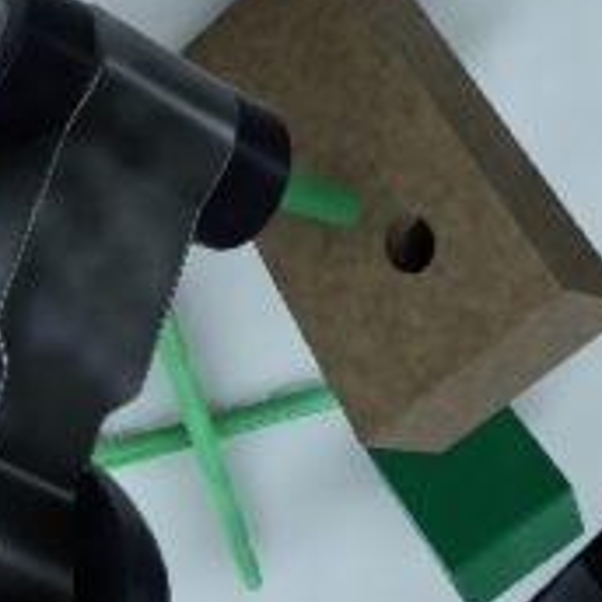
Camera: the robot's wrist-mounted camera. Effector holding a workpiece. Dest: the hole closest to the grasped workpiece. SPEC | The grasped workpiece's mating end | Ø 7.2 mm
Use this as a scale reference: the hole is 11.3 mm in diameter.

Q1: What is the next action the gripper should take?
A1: Shift the workpiece 4 mm toward the bottom of the picture and 9 mm nearer to the camera. Then push it straight in.
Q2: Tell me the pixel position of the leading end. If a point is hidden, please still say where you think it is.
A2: (346, 207)
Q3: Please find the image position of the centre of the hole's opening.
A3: (409, 243)
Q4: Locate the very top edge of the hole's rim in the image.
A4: (413, 213)
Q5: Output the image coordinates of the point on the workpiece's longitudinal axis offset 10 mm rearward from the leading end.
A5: (318, 198)
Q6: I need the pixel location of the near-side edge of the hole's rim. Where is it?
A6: (435, 250)
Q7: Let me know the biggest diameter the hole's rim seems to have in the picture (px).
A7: 61 px
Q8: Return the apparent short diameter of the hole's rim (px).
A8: 52 px
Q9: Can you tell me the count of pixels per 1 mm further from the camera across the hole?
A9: 4.7
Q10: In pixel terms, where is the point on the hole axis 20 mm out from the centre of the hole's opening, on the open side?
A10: (356, 229)
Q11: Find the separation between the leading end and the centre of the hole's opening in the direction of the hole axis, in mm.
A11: 10 mm
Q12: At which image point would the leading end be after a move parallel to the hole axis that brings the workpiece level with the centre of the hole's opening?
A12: (371, 214)
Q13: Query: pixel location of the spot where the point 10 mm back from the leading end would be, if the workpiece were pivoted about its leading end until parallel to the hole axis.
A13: (318, 199)
